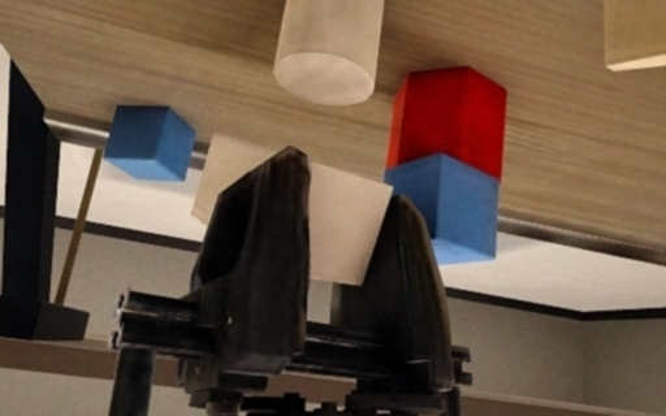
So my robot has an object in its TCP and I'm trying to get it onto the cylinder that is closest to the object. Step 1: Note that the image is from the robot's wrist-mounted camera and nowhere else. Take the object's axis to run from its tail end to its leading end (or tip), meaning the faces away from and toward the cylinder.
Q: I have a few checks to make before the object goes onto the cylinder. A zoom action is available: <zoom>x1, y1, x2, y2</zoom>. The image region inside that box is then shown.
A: <zoom>180, 0, 470, 290</zoom>
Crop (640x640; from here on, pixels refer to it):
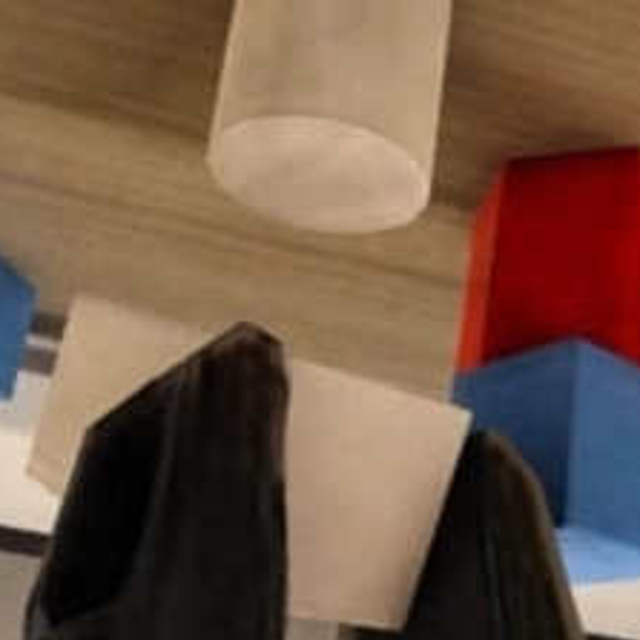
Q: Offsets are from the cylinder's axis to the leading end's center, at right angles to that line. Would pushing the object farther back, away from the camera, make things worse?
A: Yes
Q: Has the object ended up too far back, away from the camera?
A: Yes
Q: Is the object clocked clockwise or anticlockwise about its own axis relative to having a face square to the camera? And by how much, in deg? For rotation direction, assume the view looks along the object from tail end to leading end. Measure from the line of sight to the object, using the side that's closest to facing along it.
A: 31° clockwise
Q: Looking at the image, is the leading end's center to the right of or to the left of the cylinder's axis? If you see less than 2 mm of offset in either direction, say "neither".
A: left
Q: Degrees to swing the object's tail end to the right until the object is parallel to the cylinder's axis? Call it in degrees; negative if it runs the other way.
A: 8
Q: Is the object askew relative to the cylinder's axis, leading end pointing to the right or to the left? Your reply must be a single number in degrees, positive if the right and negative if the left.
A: 8
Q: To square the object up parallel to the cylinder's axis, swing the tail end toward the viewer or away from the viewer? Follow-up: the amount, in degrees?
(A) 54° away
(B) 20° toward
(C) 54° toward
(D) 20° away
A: B
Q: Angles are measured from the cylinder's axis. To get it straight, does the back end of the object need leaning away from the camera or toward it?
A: Toward the camera
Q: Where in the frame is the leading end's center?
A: [255, 345]
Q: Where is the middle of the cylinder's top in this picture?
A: [318, 182]
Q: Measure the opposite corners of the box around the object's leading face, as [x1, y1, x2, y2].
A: [74, 290, 475, 412]
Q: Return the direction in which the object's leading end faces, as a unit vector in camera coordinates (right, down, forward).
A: [0.30, -0.95, -0.06]
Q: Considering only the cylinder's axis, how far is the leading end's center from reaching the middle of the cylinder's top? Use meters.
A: 0.019 m
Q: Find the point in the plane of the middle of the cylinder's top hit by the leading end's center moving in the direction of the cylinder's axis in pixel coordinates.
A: [275, 219]
